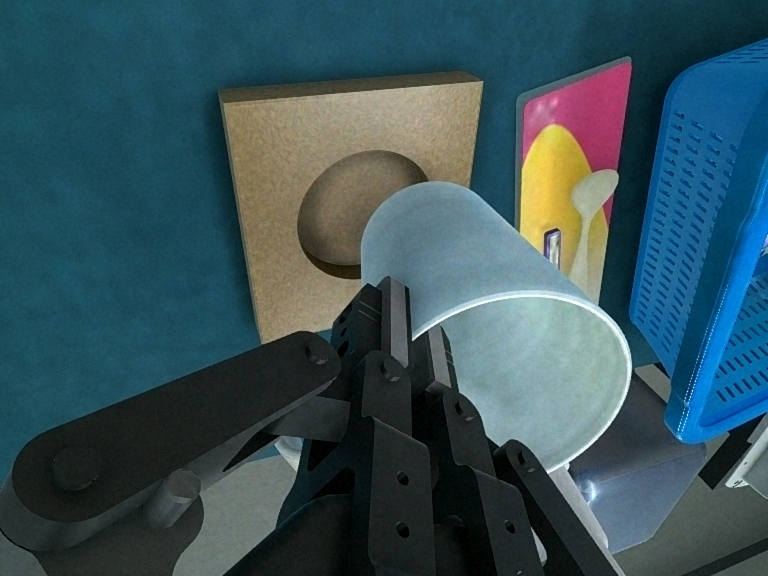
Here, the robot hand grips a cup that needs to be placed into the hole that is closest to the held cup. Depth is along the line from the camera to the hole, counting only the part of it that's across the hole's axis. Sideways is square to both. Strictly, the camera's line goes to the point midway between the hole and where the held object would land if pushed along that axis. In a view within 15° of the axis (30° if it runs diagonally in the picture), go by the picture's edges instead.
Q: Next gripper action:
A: Tilt the cup's rear end 8.2° right and 11.3° away from the camera, pivoting on its leading end. Shift the cup 0.015 m left and 0.011 m towards the camera. Then guide it straight in.
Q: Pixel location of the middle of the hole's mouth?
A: (368, 219)
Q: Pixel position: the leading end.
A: (428, 245)
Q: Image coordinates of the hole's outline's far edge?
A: (402, 262)
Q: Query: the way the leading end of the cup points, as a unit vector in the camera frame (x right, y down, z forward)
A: [-0.13, -0.53, 0.84]
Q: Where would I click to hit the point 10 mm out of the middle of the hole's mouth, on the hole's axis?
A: (375, 229)
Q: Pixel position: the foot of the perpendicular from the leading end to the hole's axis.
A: (390, 251)
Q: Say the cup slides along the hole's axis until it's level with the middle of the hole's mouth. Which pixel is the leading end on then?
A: (403, 214)
